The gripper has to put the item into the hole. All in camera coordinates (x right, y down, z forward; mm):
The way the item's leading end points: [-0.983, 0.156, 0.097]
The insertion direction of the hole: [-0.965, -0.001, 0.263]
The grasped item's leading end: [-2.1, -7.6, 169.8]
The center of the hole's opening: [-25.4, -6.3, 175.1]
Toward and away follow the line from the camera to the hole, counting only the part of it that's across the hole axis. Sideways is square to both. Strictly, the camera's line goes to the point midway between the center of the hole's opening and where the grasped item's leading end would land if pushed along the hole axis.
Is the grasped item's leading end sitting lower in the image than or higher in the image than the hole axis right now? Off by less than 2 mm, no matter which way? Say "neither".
neither

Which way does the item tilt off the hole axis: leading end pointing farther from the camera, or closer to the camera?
closer

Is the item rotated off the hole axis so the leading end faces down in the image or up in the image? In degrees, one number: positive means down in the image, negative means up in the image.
8.6
